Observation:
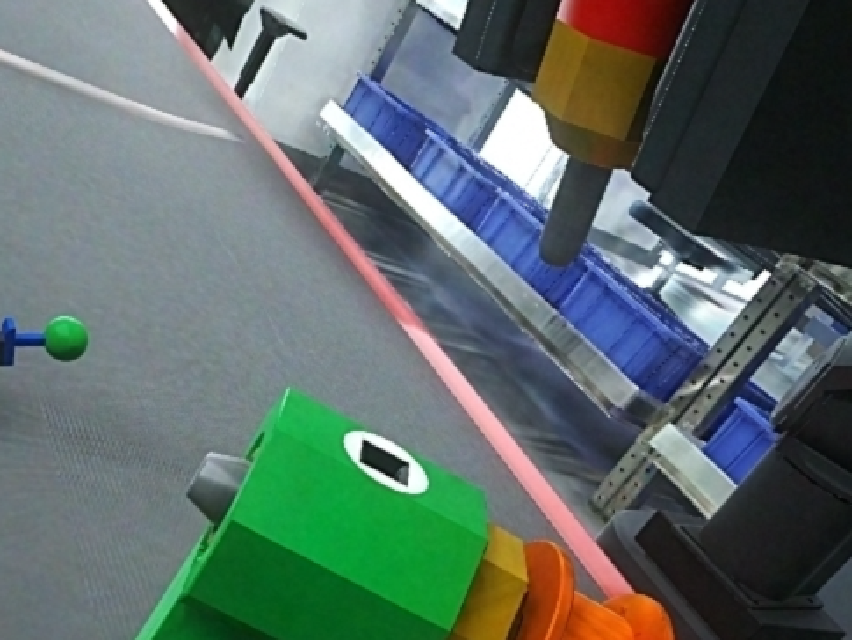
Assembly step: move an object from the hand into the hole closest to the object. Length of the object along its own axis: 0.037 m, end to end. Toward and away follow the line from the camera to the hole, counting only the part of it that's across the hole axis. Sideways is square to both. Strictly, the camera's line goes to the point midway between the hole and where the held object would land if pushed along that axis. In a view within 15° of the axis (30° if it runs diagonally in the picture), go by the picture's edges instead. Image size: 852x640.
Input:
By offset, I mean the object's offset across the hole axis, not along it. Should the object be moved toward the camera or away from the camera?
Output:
away from the camera

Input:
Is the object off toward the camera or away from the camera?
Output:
toward the camera

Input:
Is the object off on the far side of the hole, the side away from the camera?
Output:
No

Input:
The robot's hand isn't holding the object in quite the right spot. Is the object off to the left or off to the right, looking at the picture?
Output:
It's off to the right.

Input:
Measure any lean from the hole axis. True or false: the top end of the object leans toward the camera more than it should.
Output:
True

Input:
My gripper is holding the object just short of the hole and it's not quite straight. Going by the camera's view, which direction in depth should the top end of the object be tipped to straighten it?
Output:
Away from the camera

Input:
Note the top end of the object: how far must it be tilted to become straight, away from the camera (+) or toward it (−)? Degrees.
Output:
11°

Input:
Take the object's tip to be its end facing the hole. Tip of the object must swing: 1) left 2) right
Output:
1

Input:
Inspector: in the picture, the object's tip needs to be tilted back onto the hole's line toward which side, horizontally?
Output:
Left

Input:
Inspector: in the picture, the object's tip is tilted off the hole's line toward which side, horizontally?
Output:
Right
